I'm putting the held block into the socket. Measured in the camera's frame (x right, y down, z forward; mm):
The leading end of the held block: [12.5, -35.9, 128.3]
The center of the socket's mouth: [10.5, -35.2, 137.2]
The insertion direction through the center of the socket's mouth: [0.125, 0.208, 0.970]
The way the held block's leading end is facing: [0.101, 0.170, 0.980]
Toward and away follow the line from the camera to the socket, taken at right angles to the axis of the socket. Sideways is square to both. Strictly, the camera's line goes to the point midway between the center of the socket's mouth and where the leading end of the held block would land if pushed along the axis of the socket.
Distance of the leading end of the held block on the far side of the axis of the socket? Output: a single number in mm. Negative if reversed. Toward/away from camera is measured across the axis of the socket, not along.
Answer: -1.4

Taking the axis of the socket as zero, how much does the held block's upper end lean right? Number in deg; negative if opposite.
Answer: +1

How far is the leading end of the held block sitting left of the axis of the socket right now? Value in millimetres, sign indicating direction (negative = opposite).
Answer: -3.0

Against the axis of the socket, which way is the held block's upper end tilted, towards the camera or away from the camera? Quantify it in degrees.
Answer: Towards, 2 degrees
